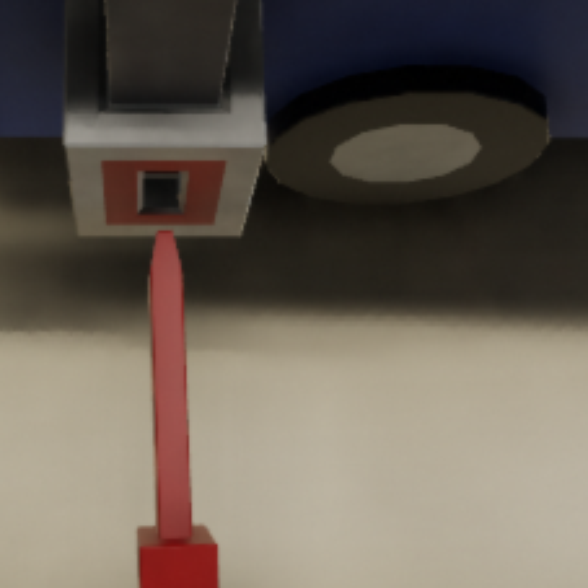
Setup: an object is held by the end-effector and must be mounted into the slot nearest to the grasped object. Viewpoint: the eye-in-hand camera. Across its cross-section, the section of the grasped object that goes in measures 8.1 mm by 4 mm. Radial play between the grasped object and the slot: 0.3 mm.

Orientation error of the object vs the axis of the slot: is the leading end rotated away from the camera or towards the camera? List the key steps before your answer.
If it were straight, the object would be seen about 71° from end-on
It's seen about 83° from end-on
Its back end leans 83 - 71 = 12° away from the camera, so its leading end points towards the camera
So: Towards

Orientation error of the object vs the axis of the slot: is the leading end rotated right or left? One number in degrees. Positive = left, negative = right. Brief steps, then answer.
Leading end at [163, 233]
30 mm back along its center line: [170, 473]
If it were straight, that would be at [164, 472]
The difference has a component of 6.3 px right
At about 8.15 px/mm, that's 6.3 / 8.15 = 0.8 mm
Its back end leans asin(0.8 / 30) = 2° that way, so its leading end points left
So: 2

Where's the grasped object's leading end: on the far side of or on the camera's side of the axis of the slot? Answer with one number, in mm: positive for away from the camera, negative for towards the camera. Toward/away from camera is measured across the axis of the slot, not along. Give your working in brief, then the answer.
Leading end at [163, 233], slot at [161, 193]
Gap along the axis ≈ 3.1 mm
Pushed straight in, it lands at [163, 209]
Its miss has a component of 15.4 px away from the camera
Scale that way ≈ 2.83 px/mm
Offset = 15.4 / 2.83 = 5.4 mm
So: 5.4
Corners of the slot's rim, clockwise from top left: [142, 172], [185, 173], [179, 212], [140, 212]
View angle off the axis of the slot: 70°
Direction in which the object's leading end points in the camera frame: [-0.03, -1.00, -0.02]
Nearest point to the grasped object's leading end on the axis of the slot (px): [161, 218]
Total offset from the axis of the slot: 5.4 mm
